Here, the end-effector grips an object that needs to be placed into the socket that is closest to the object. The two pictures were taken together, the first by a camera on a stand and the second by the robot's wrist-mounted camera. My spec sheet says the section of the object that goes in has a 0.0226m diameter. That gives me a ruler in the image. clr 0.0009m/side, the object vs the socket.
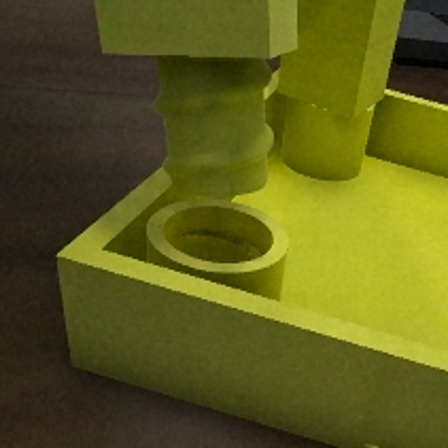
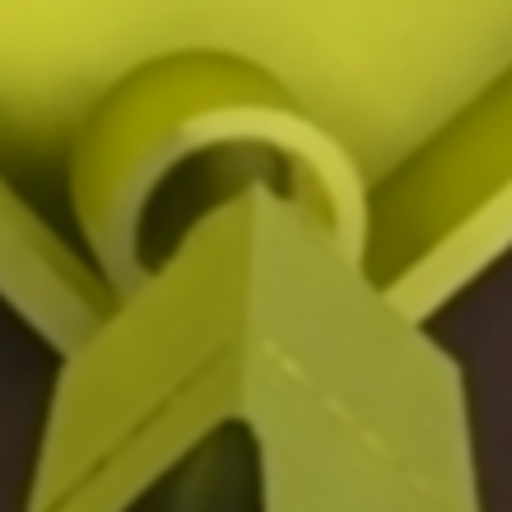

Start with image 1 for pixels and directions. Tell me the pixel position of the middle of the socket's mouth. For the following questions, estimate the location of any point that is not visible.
(219, 233)
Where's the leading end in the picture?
(219, 184)
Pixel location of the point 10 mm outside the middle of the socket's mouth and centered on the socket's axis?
(221, 192)
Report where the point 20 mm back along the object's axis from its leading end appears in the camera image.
(211, 81)
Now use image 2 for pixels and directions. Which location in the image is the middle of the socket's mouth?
(236, 236)
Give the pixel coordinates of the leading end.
(261, 277)
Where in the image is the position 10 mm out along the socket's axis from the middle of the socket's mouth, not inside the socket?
(255, 265)
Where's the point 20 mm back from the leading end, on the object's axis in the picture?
(257, 347)
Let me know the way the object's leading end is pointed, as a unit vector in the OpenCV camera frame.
[0.08, -0.45, 0.89]
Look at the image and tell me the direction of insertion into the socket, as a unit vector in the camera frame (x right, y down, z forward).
[-0.17, -0.43, 0.89]
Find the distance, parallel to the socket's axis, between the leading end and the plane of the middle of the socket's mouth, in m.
0.012 m
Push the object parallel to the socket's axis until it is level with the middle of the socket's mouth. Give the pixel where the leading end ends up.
(238, 242)
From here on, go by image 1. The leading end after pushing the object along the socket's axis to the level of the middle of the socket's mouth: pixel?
(217, 234)
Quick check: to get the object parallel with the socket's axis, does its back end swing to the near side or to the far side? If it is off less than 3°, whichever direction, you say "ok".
near side
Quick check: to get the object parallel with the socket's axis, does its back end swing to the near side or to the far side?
near side
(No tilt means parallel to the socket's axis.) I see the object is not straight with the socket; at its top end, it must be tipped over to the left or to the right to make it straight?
It must be tipped to the right.
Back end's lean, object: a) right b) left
b
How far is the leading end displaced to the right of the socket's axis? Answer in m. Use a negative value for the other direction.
-0.001
